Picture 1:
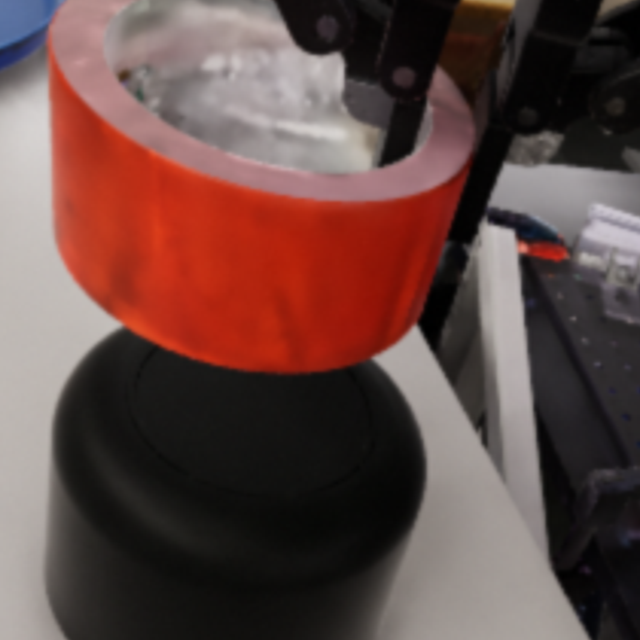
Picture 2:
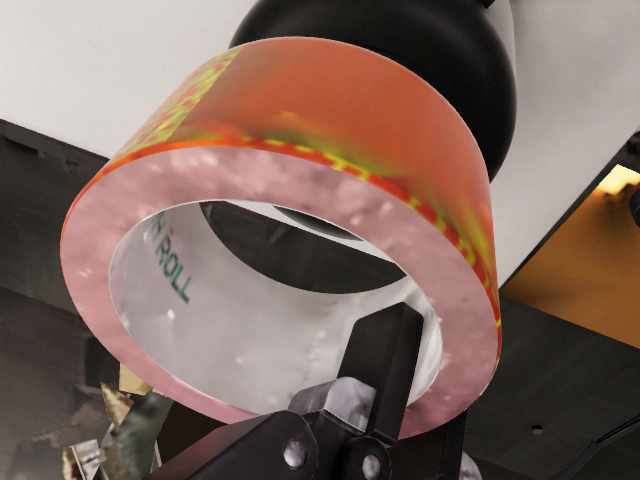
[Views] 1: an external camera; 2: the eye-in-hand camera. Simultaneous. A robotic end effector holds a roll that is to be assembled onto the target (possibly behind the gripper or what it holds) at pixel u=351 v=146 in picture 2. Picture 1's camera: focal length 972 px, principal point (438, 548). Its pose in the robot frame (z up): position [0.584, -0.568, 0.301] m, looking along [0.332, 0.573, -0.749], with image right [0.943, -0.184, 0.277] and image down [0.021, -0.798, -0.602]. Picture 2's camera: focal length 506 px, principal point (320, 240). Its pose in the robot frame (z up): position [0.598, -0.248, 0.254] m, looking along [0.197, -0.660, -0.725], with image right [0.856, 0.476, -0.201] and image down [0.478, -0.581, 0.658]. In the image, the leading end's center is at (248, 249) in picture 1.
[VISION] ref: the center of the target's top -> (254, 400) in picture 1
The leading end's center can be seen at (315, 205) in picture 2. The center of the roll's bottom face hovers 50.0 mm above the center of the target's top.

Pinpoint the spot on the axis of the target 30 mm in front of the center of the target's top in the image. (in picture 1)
(268, 325)
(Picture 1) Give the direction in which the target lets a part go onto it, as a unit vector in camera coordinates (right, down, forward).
[-0.28, 0.60, 0.75]
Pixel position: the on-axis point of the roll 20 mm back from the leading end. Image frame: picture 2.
(299, 250)
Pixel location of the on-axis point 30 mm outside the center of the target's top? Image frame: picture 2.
(337, 193)
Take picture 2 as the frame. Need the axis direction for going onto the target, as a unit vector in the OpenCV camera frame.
[0.20, -0.66, 0.73]
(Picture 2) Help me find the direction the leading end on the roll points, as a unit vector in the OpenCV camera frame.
[0.20, -0.65, 0.73]
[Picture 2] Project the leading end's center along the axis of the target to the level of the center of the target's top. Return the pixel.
(343, 122)
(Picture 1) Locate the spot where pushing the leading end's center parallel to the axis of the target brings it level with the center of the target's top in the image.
(227, 383)
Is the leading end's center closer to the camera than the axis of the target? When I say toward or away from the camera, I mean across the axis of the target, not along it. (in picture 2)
Yes
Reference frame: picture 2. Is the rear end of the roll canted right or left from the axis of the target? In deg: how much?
0°
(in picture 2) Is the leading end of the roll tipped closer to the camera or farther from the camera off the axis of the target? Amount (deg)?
1° farther
